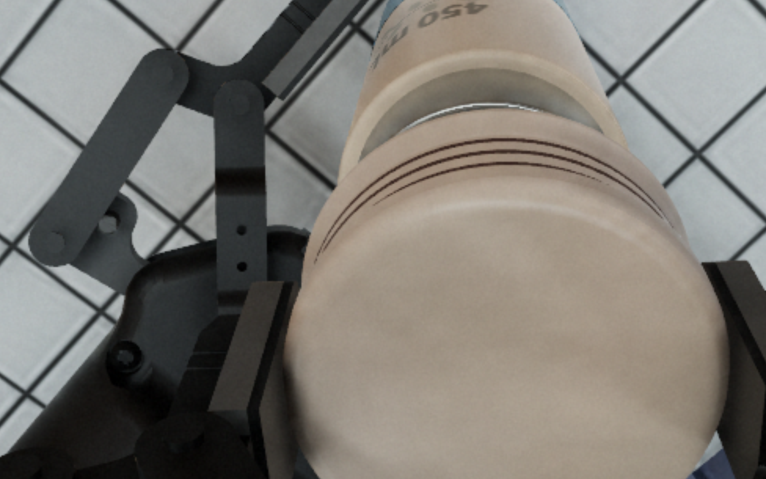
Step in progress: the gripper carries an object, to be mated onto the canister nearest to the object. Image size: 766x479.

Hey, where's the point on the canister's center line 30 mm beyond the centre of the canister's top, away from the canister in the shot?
(494, 311)
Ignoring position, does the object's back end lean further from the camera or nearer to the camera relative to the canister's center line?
further
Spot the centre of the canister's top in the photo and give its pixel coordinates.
(489, 242)
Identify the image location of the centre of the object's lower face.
(497, 291)
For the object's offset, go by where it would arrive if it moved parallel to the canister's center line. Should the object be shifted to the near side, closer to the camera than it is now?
No
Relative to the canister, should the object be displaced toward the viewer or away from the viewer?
Away from the viewer
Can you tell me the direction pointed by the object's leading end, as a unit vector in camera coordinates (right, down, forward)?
[-0.02, -0.45, 0.89]
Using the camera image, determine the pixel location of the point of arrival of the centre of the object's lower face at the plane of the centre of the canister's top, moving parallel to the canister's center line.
(491, 220)
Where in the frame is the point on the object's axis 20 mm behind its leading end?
(503, 355)
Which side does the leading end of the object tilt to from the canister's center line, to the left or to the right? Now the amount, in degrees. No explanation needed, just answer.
1° left
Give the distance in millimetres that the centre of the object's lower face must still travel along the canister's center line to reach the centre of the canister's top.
31.8 mm
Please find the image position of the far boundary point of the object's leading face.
(508, 449)
